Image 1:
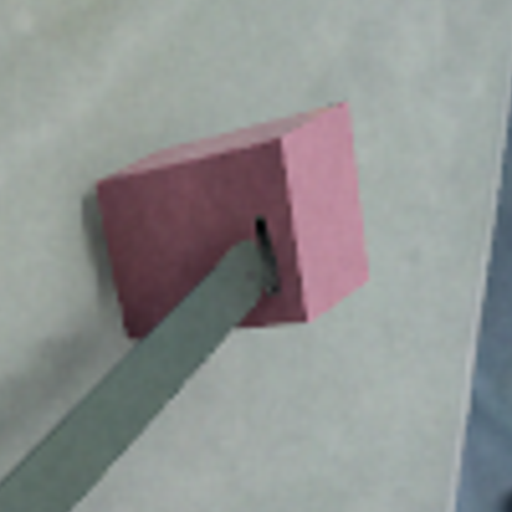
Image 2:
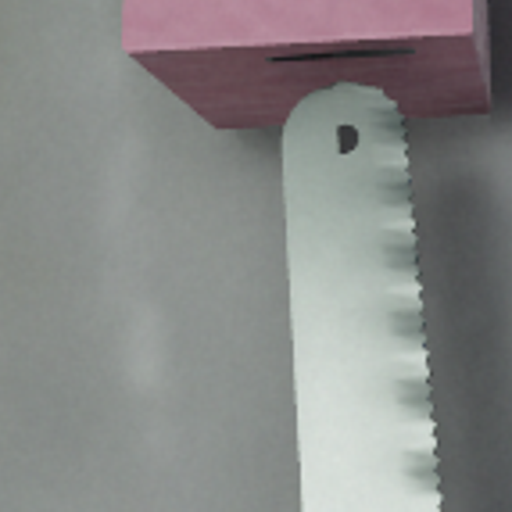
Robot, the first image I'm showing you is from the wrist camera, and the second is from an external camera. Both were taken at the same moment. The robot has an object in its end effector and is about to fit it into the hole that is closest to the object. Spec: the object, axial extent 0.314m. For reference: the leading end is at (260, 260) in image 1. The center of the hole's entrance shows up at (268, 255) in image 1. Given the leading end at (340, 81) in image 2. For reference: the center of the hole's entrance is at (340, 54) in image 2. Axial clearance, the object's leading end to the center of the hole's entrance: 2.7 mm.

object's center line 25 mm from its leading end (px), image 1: (202, 322)
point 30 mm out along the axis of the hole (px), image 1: (172, 316)
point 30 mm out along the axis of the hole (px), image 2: (341, 376)
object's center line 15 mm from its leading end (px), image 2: (352, 233)
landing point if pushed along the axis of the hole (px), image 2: (340, 54)
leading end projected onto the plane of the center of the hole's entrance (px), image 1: (268, 255)

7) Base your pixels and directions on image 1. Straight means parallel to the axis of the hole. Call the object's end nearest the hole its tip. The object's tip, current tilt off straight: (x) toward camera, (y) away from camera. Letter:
y

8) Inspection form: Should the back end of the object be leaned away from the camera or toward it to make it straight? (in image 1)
The back end should be leaned 4° away from the camera.

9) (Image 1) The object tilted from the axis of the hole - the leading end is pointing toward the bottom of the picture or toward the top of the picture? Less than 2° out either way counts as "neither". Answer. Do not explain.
up

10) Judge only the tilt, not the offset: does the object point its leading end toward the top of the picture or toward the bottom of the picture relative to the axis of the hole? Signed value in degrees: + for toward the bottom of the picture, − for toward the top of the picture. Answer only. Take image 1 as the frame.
-8

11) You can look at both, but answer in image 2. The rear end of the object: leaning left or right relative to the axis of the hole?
right

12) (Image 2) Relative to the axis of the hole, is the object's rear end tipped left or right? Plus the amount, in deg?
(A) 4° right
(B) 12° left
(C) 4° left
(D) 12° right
A
